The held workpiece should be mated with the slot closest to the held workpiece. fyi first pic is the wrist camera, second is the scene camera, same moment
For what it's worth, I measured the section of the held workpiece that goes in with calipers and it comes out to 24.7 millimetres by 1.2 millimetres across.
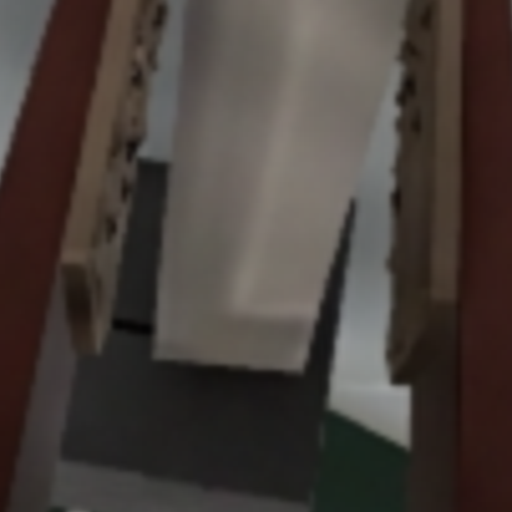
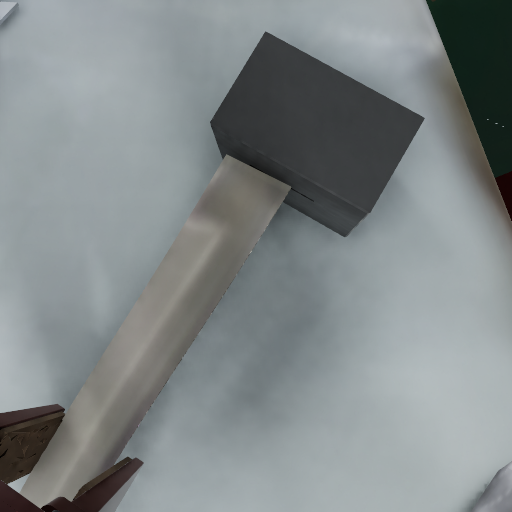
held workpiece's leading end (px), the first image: (229, 363)
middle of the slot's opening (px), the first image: (183, 336)
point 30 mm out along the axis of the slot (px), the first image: (183, 269)
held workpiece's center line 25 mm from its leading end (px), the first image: (236, 305)
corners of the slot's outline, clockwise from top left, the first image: (110, 317), (258, 344), (256, 355), (107, 328)
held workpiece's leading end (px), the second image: (259, 169)
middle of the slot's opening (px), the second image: (281, 182)
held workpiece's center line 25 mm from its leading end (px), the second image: (221, 233)
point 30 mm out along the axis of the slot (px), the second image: (236, 258)
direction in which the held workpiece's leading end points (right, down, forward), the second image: [0.51, -0.86, 0.03]
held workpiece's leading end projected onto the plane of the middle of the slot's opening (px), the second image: (260, 168)
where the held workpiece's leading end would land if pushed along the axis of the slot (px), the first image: (228, 363)
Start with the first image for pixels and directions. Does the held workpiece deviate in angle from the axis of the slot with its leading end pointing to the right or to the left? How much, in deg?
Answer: 1° left
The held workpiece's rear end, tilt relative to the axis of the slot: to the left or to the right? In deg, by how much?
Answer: 1° right
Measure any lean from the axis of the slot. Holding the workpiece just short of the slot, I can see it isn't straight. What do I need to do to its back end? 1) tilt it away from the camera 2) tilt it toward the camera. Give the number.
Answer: 2
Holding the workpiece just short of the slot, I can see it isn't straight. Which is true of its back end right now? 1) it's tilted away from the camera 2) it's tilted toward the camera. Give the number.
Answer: 1
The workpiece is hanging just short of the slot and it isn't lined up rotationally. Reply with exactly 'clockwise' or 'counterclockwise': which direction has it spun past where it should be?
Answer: counterclockwise
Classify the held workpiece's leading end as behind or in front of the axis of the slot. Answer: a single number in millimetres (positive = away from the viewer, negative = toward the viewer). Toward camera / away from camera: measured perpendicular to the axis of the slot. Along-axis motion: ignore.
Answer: -4
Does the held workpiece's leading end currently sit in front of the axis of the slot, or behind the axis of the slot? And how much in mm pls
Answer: 4 mm in front
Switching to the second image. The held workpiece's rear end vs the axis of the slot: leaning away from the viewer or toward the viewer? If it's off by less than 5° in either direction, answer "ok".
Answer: ok
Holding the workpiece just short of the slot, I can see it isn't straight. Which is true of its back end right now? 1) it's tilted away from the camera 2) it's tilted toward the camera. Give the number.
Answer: 1
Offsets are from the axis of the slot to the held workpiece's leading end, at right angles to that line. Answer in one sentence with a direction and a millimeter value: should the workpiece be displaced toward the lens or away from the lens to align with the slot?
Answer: It should be displaced 2 mm away from the lens.
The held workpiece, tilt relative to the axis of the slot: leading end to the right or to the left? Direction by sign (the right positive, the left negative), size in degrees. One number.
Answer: 0
